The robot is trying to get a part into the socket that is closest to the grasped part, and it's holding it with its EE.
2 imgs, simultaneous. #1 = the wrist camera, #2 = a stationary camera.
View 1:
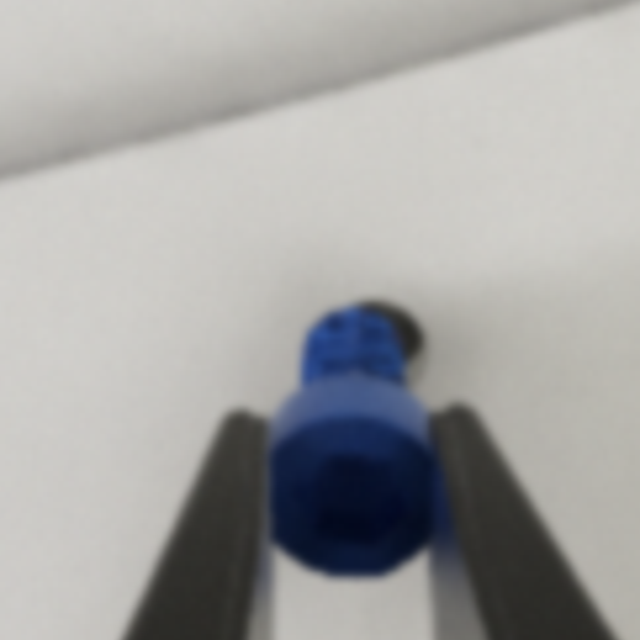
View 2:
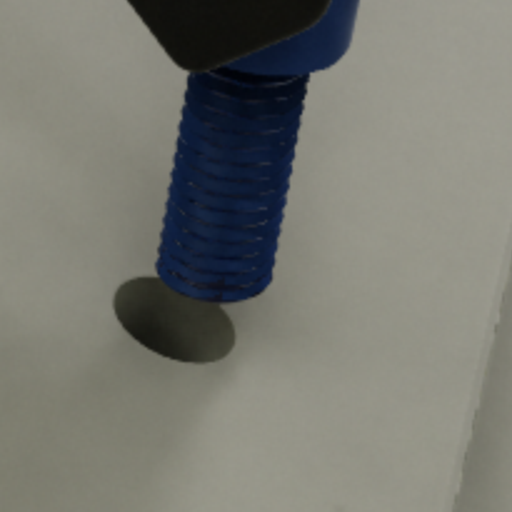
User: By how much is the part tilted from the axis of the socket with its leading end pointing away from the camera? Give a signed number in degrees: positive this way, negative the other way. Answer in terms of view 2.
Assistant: -2

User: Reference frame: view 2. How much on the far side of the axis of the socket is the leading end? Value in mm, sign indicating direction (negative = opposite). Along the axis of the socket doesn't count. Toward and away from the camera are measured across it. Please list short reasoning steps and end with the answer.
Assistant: Leading end at (213, 274), socket at (175, 318)
Gap along the axis ≈ 3.9 mm
Pushed straight in, it lands at (194, 314)
Its miss has a component of 11.3 px farther from the camera
Scale that way ≈ 8.12 px/mm
Offset = 11.3 / 8.12 = 1.4 mm
=> 1.4

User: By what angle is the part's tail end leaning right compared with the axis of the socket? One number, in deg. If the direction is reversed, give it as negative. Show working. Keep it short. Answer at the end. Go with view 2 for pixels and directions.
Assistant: Leading end at (213, 274)
10 mm back along its center line: (235, 154)
If it were straight, that would be at (263, 166)
The difference has a component of 30.5 px left
At about 14.43 px/mm, that's 30.5 / 14.43 = 2.1 mm
Its tail end leans asin(2.1 / 10) = 12° that way, so its leading end points right
=> -12
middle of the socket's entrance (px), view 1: (373, 353)
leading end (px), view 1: (352, 351)
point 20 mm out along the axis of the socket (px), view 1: (368, 397)
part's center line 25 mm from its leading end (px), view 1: (348, 481)
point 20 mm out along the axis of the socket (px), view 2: (275, 100)
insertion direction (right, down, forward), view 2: [-0.31, 0.73, 0.61]
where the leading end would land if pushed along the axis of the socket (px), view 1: (354, 343)
